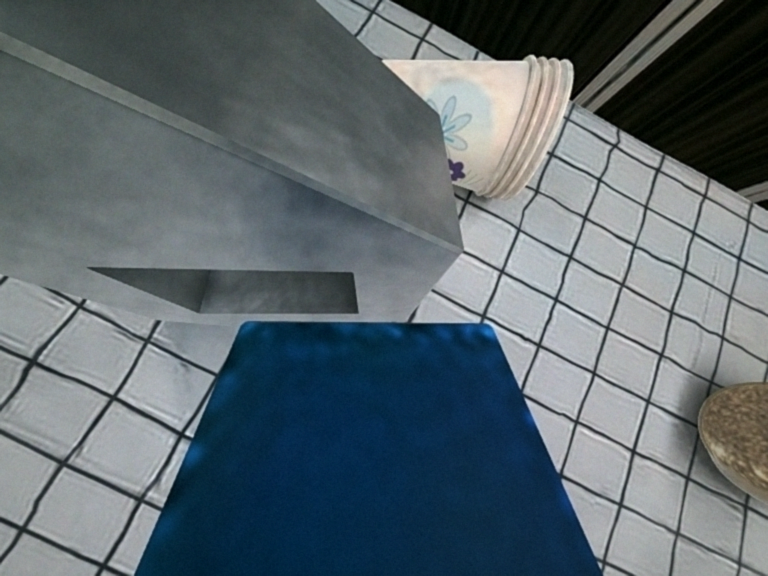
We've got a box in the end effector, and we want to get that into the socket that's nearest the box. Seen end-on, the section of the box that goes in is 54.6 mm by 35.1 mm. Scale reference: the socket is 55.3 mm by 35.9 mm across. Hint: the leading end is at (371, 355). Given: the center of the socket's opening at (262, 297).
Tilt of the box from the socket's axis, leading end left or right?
Right
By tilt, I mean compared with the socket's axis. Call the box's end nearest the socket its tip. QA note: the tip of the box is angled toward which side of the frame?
Right
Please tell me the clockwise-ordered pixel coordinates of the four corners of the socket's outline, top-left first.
(83, 266), (359, 272), (358, 313), (198, 313)
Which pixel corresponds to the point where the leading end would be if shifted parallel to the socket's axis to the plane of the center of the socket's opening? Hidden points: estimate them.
(371, 296)
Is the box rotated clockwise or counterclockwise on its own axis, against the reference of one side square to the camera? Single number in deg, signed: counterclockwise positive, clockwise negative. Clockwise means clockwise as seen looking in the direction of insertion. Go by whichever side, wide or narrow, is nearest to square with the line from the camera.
-4.1
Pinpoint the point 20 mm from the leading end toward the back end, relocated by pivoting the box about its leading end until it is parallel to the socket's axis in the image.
(372, 442)
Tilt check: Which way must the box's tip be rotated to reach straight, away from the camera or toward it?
The tip must be rotated 20.9° toward the camera.
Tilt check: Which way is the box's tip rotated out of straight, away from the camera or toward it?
The tip is rotated 20.9° away from the camera.
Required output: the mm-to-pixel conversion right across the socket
3.8
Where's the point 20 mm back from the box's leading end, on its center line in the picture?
(374, 444)
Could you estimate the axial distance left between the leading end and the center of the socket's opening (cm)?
1.69
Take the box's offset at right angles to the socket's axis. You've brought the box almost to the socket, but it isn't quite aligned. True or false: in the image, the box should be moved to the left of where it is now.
True
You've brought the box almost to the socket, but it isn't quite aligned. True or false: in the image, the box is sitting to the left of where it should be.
False
